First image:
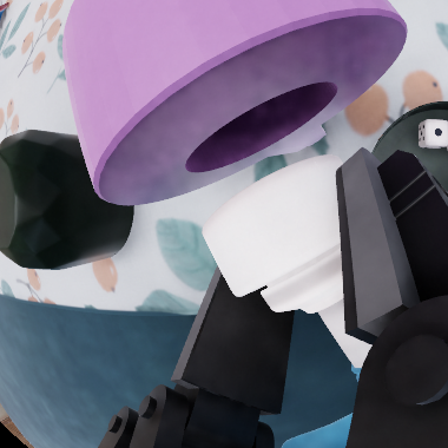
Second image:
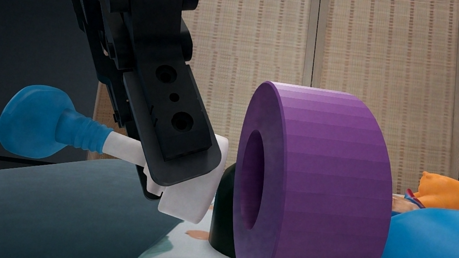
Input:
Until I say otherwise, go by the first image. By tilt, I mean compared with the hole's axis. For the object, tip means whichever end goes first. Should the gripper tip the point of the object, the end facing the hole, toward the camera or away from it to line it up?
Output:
Toward the camera
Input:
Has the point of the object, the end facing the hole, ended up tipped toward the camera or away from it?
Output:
Away from it
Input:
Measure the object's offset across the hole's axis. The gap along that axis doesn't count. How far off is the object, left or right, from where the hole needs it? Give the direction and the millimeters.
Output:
5.6 mm left
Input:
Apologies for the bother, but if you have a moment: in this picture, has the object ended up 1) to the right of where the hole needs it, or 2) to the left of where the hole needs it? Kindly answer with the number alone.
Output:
2
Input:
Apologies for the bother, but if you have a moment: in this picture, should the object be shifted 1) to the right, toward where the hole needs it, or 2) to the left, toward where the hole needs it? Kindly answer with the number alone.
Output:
1
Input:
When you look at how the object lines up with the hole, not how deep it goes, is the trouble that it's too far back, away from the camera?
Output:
Yes
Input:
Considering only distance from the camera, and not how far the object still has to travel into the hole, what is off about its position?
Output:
It is too far from the camera
